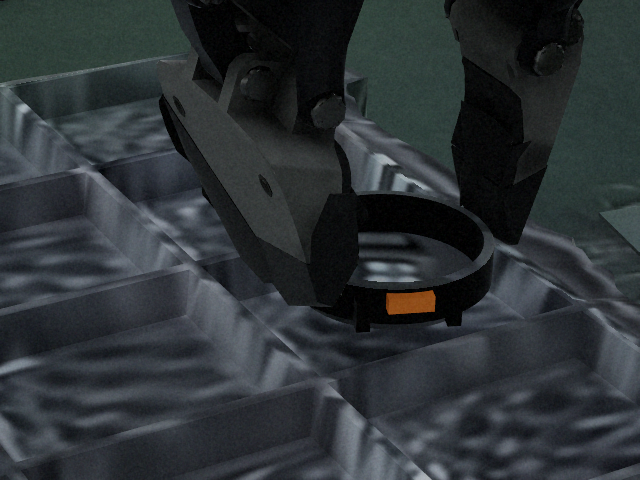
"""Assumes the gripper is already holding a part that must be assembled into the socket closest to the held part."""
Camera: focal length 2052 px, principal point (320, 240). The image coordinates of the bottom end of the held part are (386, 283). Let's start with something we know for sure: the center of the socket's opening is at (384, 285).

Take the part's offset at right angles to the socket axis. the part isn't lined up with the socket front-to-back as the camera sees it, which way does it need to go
back, away from the camera
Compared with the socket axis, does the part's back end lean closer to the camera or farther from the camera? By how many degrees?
0 degrees
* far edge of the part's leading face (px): (388, 238)
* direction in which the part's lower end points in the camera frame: [-0.02, 0.89, 0.46]
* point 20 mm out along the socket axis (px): (388, 207)
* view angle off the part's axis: 61 degrees
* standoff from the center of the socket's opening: 4.2 mm
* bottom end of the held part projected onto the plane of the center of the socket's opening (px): (385, 300)
